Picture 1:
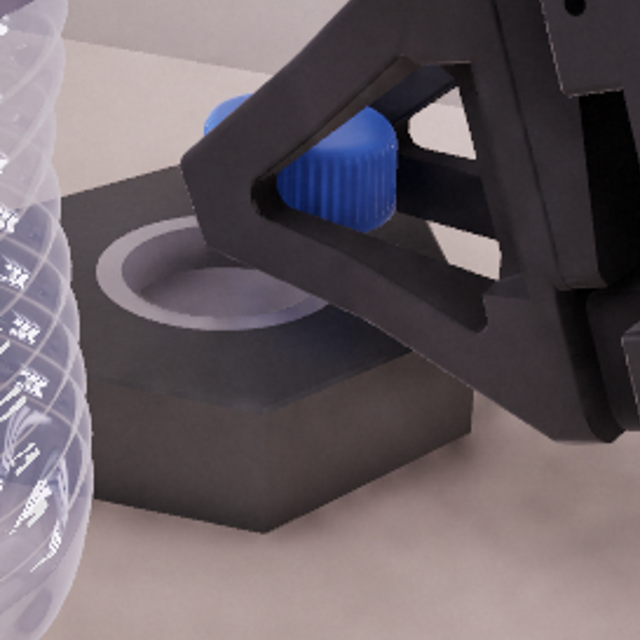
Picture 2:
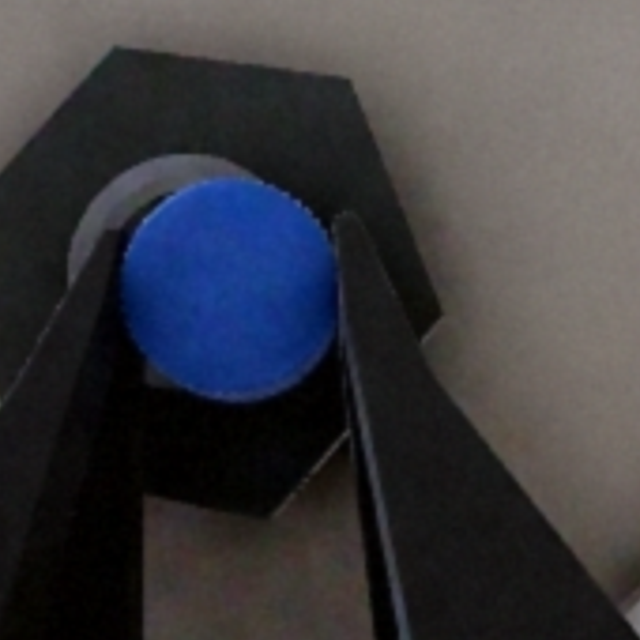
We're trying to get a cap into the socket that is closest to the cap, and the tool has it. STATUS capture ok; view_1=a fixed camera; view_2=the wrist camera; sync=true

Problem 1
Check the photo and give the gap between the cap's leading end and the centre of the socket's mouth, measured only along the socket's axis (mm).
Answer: 10.5 mm

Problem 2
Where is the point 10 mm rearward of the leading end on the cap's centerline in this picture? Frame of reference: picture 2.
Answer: [229, 286]

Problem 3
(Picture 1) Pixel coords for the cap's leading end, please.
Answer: [299, 199]

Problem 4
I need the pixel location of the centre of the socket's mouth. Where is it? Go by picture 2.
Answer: [181, 269]

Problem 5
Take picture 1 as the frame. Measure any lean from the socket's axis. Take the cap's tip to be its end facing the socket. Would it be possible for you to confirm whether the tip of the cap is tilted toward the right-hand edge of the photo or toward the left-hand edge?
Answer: It is tilted toward the left-hand edge.

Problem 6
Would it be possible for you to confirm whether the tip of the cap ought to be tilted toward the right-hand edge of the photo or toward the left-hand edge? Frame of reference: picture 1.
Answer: It ought to be tilted toward the right-hand edge.

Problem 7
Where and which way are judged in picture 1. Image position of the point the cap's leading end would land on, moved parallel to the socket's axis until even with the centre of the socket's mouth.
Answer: [299, 258]

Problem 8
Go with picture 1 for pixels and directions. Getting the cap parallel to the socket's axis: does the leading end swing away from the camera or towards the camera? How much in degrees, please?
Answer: Away, 3 deg

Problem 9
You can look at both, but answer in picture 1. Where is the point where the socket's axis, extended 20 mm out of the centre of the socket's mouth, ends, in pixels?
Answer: [221, 152]

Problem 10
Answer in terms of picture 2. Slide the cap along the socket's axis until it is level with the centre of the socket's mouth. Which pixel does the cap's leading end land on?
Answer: [247, 307]

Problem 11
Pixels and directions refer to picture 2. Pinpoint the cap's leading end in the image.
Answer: [236, 297]

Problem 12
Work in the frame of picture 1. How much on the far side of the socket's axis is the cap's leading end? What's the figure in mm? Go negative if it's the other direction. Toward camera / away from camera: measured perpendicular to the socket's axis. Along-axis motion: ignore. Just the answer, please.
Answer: 3.9

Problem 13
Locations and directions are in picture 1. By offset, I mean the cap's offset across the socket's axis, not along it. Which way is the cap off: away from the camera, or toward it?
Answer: away

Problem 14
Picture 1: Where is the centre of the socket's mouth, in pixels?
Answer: [224, 269]

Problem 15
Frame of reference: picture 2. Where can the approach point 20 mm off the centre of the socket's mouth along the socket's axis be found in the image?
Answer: [149, 243]

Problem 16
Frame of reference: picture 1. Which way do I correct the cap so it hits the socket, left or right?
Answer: left

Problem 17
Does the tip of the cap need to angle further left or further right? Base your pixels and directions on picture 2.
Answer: Further right

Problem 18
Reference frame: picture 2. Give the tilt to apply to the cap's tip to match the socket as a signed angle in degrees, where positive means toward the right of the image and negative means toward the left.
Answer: +3°
